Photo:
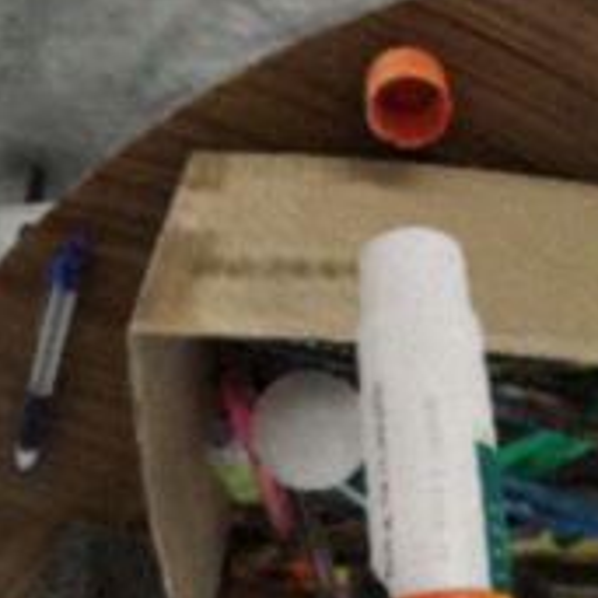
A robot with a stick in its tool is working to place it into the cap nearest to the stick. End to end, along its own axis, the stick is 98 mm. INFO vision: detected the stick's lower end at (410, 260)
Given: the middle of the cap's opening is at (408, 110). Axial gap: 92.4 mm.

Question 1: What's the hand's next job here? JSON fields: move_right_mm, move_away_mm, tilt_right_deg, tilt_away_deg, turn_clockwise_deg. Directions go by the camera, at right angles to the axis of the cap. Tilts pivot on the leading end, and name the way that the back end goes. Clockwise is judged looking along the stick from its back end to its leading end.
{"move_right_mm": 3.8, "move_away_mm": 4.2, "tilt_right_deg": -1, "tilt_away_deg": -20, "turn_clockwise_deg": 0}
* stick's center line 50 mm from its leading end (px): (431, 463)
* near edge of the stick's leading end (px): (407, 228)
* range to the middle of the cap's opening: 28.3 cm
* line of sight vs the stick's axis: 54°
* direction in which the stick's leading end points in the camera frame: [-0.03, -0.94, 0.34]
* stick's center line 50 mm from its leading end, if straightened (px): (421, 412)
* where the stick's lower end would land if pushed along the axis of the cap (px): (395, 99)
